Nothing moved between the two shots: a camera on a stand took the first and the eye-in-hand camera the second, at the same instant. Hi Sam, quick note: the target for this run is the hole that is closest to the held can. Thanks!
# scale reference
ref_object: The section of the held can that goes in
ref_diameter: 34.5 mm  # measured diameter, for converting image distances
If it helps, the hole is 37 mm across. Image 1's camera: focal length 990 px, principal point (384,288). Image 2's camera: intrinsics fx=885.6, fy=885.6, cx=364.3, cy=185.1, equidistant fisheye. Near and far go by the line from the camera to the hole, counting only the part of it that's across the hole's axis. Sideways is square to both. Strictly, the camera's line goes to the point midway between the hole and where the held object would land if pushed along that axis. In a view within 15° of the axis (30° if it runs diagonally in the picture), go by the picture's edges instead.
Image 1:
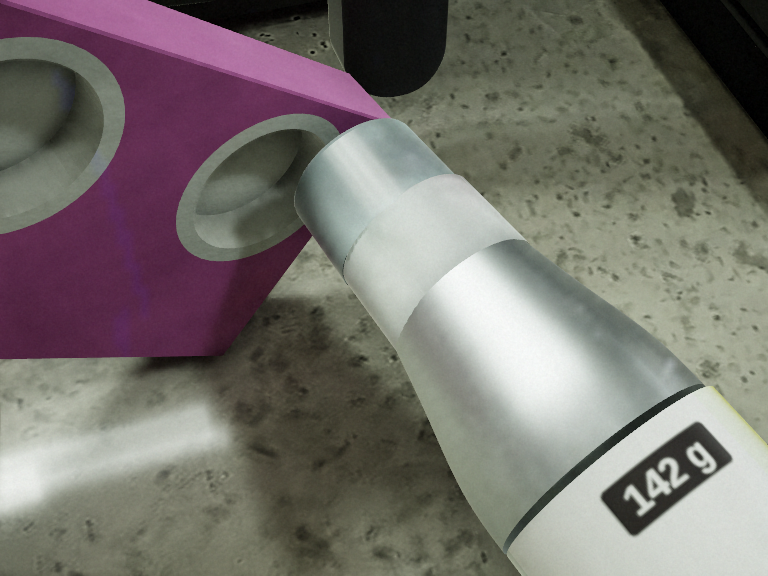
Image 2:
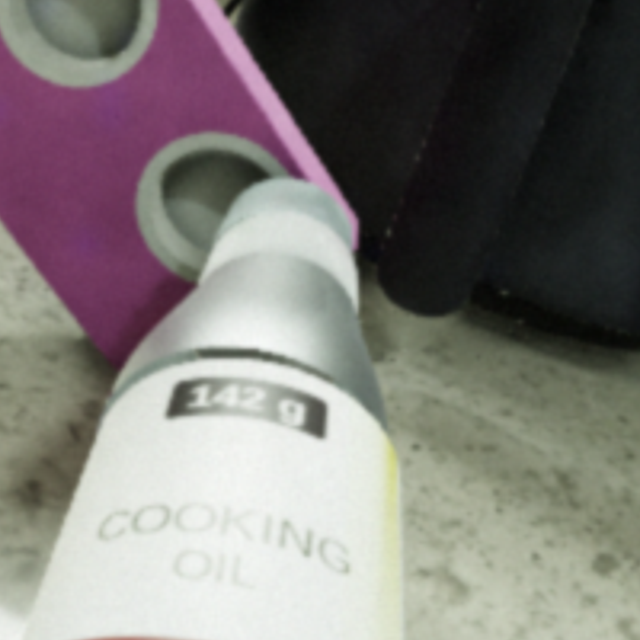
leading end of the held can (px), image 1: (351,169)
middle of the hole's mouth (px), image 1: (263,191)
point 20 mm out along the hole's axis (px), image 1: (309,248)
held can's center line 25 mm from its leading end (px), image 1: (414,243)
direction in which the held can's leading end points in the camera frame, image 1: [-0.58, -0.72, 0.39]
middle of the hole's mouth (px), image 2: (217,213)
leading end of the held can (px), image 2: (288,235)
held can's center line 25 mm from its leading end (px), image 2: (278,285)
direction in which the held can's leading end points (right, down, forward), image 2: [0.01, -0.42, 0.91]
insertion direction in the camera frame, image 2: [0.01, -0.36, 0.93]
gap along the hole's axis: 8 mm
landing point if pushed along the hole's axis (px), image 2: (290,222)
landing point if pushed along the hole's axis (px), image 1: (332,148)
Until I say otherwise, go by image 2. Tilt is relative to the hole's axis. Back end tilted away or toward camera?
away
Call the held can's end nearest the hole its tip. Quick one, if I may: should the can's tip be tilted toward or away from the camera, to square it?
Away
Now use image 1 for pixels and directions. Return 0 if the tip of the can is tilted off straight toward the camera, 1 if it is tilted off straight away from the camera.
0
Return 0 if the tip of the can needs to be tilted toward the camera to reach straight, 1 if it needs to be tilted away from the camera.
1
